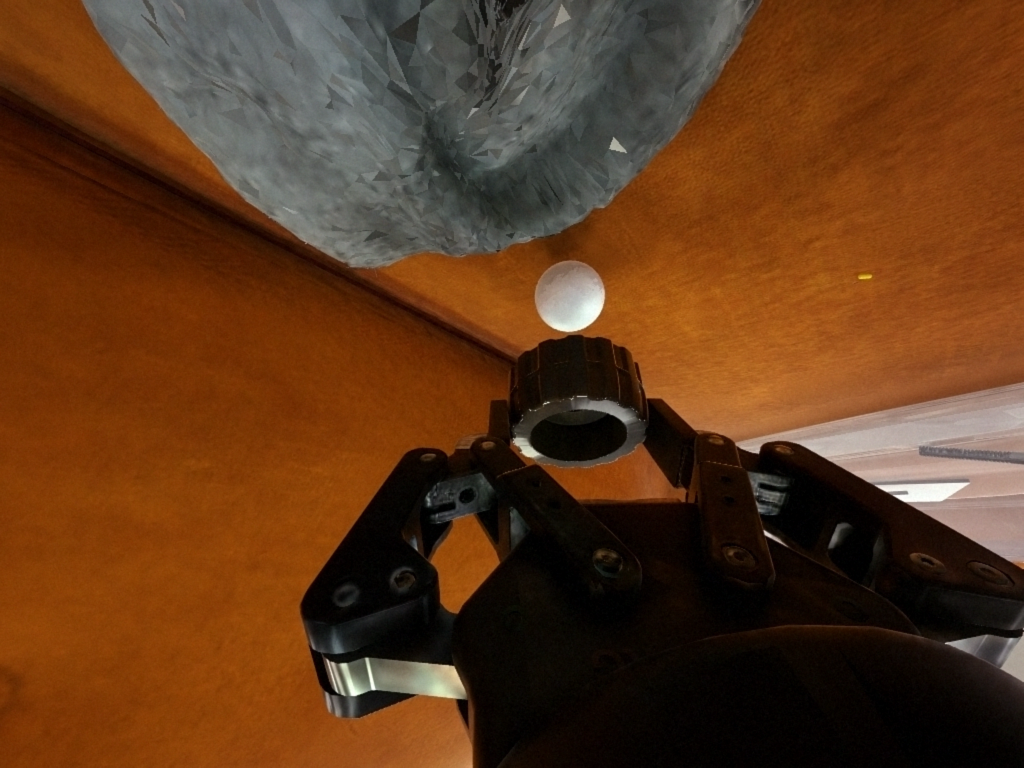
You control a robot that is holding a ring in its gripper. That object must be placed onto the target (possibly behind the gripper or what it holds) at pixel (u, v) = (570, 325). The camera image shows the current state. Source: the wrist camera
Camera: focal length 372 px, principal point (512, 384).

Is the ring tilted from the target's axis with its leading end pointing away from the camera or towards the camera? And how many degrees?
14° away

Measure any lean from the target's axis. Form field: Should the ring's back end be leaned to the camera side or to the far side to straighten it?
The back end should be leaned 14° to the far side.

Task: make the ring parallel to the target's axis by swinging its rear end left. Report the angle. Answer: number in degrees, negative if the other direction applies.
2

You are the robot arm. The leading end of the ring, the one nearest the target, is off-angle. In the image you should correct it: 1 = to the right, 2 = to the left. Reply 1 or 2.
1

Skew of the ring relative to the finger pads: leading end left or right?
right
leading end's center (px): (572, 381)
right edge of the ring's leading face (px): (639, 375)
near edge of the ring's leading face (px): (569, 333)
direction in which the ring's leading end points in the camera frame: [0.03, -0.77, 0.64]
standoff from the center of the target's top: 33.6 mm
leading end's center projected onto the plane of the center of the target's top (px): (569, 322)
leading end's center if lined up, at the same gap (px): (573, 383)
